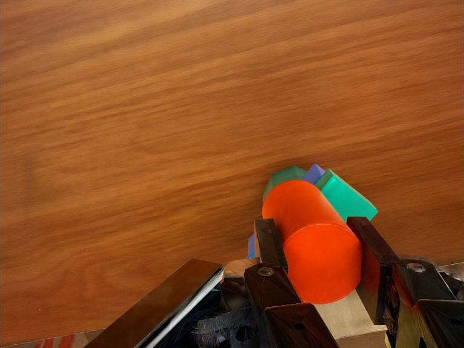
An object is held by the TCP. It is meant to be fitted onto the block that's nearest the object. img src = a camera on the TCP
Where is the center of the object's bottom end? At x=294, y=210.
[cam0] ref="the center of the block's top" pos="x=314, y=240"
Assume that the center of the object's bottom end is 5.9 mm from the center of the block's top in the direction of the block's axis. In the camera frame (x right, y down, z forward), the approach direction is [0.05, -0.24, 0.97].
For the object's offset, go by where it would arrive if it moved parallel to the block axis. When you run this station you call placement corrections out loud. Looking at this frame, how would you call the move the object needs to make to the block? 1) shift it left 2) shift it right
2
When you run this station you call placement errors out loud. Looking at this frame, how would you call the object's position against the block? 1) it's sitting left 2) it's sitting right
1
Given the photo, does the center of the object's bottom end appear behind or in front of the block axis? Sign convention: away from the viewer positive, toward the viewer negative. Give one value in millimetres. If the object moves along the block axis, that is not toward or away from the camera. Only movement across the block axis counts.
-19.5
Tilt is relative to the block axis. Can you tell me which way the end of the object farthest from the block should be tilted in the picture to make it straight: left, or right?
Left
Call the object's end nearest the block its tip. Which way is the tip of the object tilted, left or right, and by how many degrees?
Left, 3 degrees
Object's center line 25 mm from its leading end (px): x=302, y=228
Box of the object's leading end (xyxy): [262, 179, 326, 240]
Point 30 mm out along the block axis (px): x=323, y=267
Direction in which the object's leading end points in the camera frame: [-0.01, -0.22, 0.98]
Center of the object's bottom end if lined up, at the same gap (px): x=315, y=245
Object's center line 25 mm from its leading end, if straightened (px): x=299, y=229
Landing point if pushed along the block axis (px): x=293, y=206
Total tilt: 3°
